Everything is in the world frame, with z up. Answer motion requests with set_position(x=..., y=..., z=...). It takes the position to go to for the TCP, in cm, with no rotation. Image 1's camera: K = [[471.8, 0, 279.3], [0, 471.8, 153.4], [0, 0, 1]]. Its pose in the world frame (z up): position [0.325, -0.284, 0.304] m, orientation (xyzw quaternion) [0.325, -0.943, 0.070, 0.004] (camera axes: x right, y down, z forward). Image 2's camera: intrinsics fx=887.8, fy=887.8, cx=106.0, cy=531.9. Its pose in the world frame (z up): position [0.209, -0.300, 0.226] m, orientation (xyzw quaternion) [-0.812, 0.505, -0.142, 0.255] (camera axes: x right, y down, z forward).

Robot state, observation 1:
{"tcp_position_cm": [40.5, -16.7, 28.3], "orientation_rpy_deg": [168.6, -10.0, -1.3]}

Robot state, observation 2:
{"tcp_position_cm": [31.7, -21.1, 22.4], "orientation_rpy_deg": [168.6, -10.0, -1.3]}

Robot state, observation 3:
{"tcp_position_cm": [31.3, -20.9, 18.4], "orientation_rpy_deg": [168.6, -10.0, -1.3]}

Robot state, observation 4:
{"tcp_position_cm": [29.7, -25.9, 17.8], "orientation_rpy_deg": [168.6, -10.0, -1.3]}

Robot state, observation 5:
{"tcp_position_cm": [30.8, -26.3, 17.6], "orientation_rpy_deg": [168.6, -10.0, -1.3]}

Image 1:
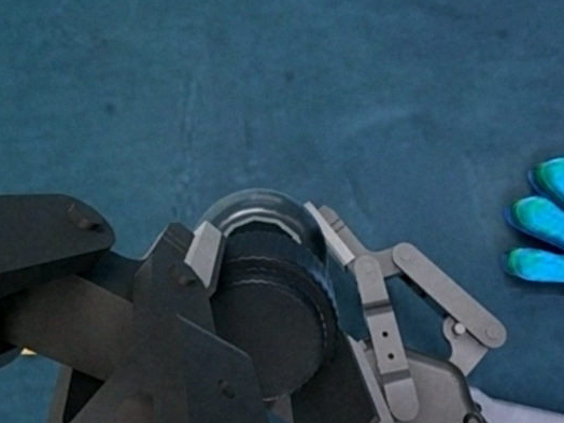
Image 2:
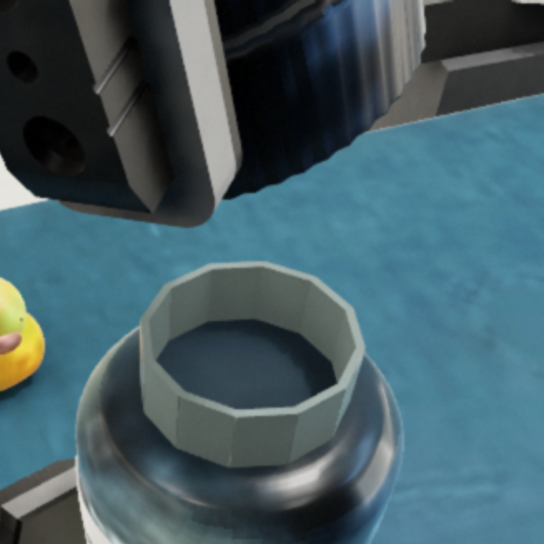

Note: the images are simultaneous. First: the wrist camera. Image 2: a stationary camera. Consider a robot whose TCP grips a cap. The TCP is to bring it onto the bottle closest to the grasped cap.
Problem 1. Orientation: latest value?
[168.6, -10.0, -1.3]
